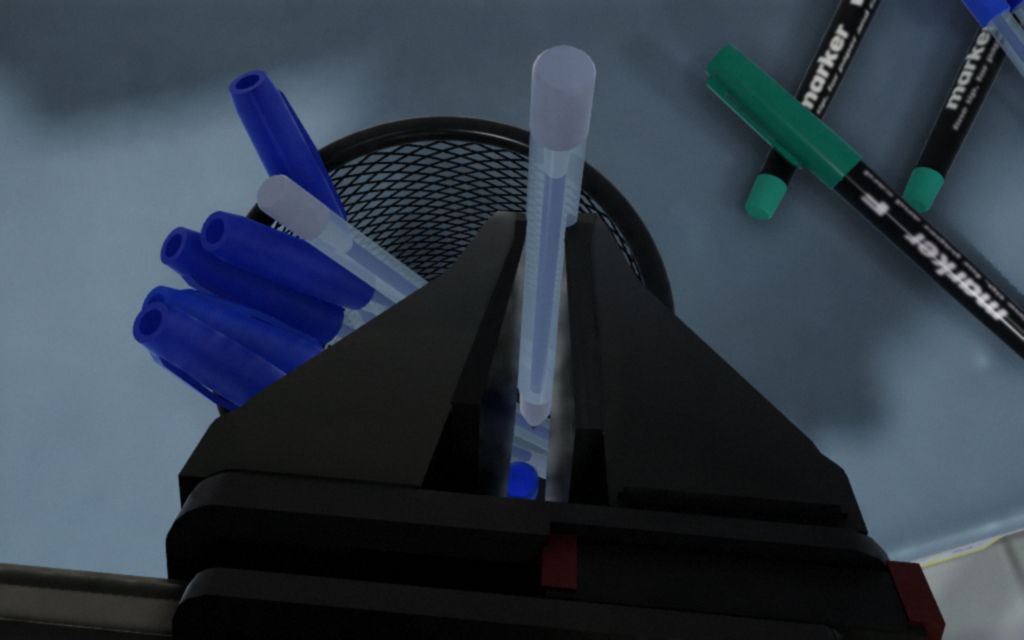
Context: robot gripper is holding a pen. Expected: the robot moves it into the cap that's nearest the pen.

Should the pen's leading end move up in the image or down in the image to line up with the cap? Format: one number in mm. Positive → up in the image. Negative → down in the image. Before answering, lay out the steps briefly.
Lower end at (533, 428), cap at (519, 480)
Gap along the axis ≈ 21.5 mm
Pushed straight in, it lands at (529, 450)
Its miss has a component of 30.0 px up in the image
Scale that way ≈ 4.2 px/mm
Offset = 30.0 / 4.2 = 7.1 mm
So: -7.1
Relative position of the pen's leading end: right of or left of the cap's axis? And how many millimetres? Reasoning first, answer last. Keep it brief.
Lower end at (533, 428), cap at (519, 480)
Gap along the axis ≈ 21.5 mm
Pushed straight in, it lands at (529, 450)
Its miss has a component of 10.3 px right
Scale that way ≈ 4.25 px/mm
Offset = 10.3 / 4.25 = 2.4 mm
So: 2.4 mm right
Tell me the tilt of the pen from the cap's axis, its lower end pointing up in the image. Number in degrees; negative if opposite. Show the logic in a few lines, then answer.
Lower end at (533, 428)
50 mm back along its center line: (541, 335)
If it were straight, that would be at (546, 359)
The difference has a component of 24.3 px up in the image
At about 5.36 px/mm, that's 24.3 / 5.36 = 4.5 mm
Its back end leans asin(4.5 / 50) = 5° that way, so its lower end points down in the image
So: -5
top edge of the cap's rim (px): (519, 464)
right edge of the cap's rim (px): (535, 480)
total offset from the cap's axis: 7.6 mm
